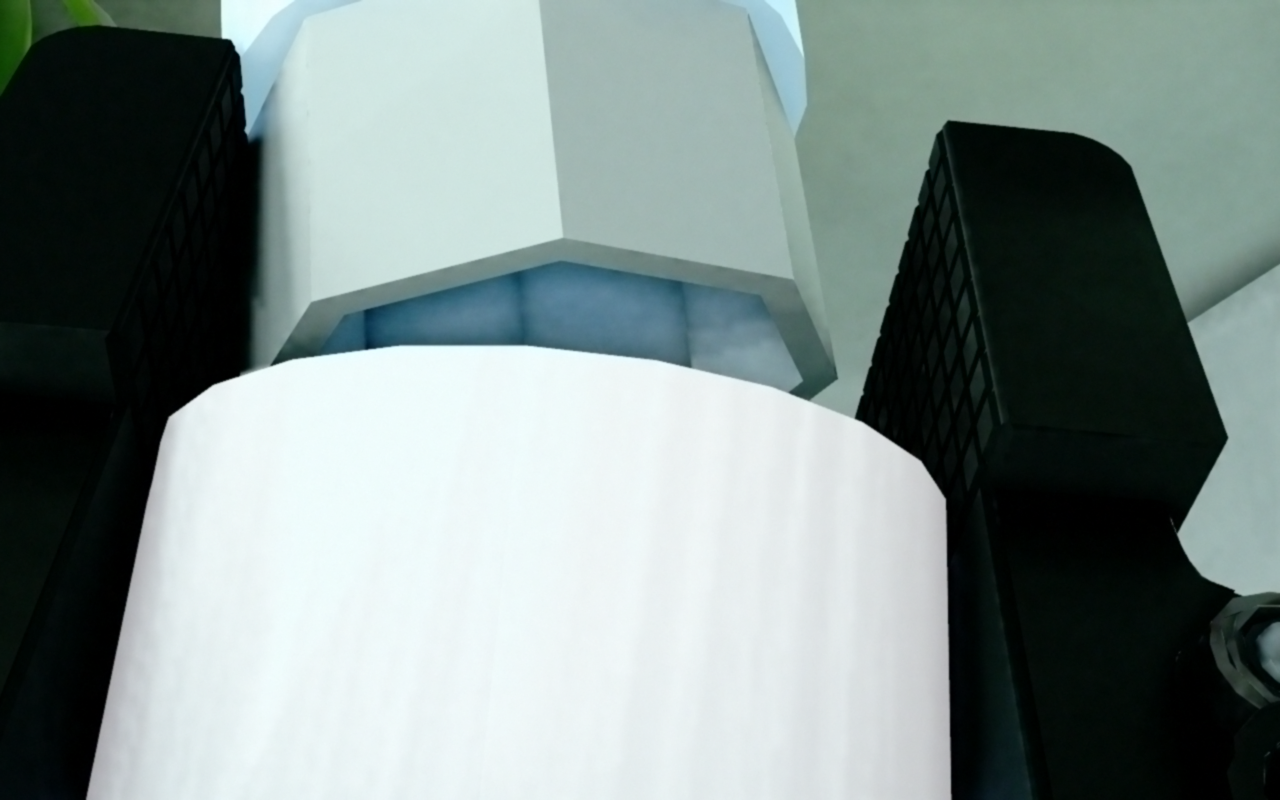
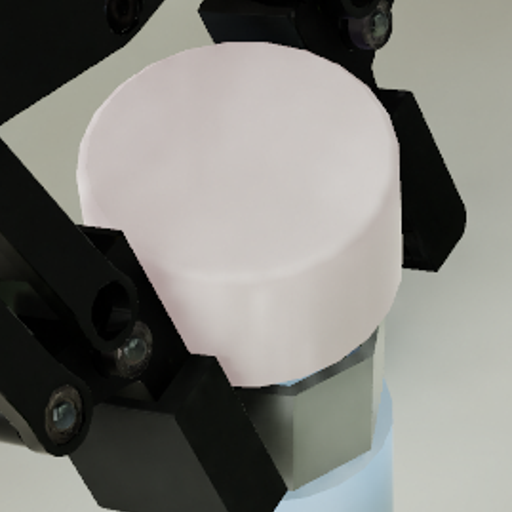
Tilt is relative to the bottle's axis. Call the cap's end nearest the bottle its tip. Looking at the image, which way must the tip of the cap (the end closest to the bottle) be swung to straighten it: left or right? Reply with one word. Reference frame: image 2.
left
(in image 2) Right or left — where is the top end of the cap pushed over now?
It is pushed over to the left.
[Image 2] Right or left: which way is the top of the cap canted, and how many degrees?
Left, 3 degrees
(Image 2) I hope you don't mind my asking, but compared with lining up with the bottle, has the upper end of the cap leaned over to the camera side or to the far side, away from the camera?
Camera side
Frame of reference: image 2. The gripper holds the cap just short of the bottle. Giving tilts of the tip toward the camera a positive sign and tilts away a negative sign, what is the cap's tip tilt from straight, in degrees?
-10°
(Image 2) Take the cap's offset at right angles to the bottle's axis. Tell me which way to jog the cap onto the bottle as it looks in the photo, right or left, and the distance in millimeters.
Right, 1.5 millimeters
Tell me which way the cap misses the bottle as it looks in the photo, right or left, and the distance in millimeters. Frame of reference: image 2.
Left, 1.5 millimeters
